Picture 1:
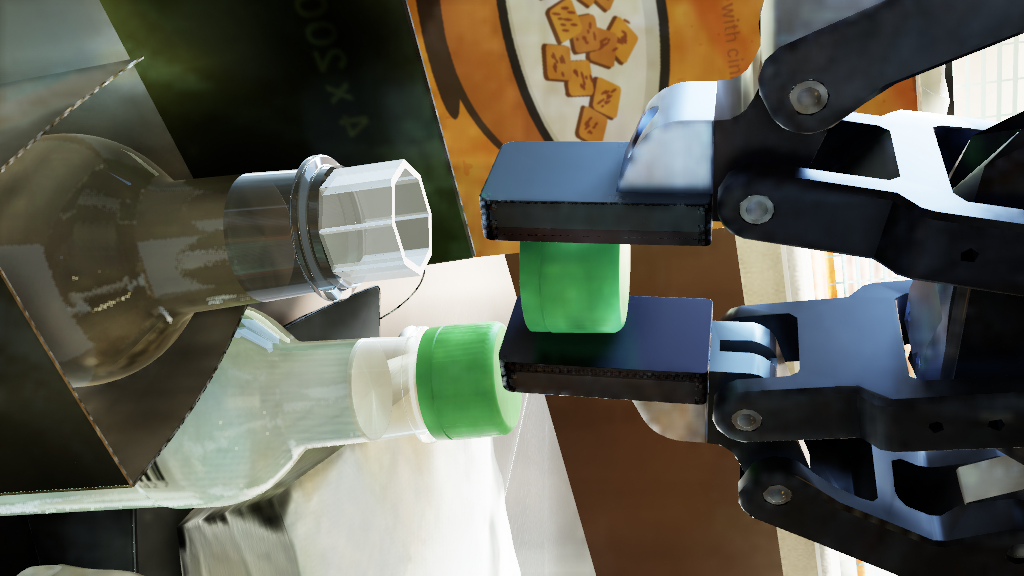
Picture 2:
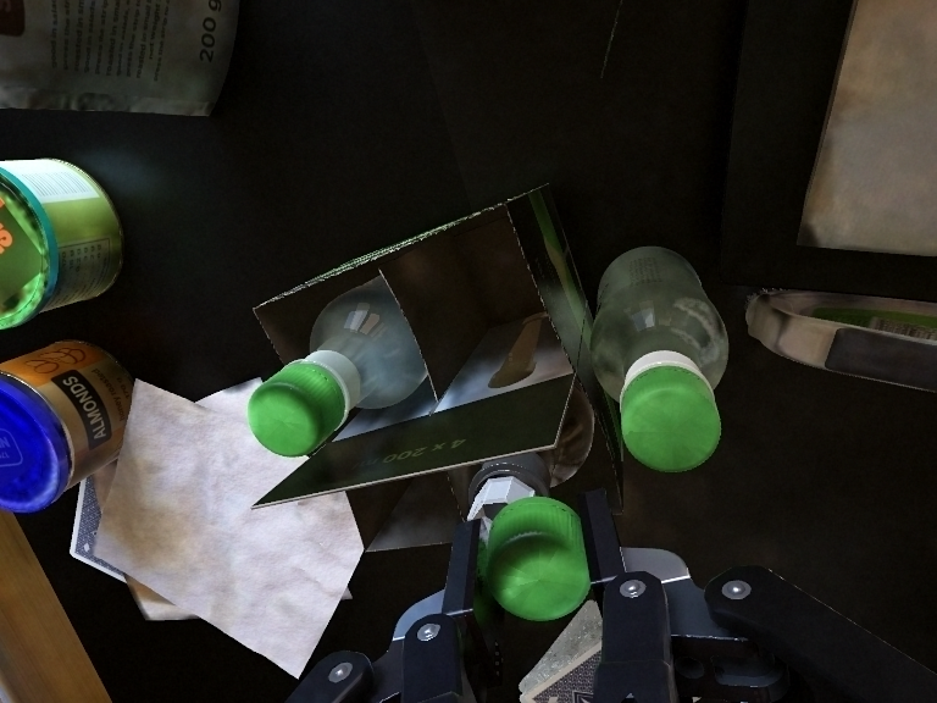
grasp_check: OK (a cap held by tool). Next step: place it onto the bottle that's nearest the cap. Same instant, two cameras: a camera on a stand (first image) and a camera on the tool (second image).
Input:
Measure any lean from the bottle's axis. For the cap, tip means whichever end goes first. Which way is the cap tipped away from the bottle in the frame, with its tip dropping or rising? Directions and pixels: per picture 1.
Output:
rising

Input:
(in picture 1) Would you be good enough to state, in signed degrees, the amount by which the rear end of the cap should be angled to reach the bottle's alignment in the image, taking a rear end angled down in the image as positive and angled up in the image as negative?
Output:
-7°

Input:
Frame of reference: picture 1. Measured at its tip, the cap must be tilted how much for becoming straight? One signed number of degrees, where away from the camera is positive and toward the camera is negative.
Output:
+3°

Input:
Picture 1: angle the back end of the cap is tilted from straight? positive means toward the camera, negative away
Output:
-3°

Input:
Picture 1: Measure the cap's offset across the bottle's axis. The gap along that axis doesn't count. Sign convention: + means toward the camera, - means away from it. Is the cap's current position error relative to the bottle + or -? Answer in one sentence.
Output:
The error is -.

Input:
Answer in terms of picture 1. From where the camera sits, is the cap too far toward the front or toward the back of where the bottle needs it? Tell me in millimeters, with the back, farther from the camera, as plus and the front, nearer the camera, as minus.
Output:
+12.0 mm

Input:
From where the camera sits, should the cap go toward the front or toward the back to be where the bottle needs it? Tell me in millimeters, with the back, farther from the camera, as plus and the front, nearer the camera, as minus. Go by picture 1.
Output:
-12.0 mm

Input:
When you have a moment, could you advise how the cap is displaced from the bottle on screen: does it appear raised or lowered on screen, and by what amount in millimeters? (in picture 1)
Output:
Lowered, 10.5 mm
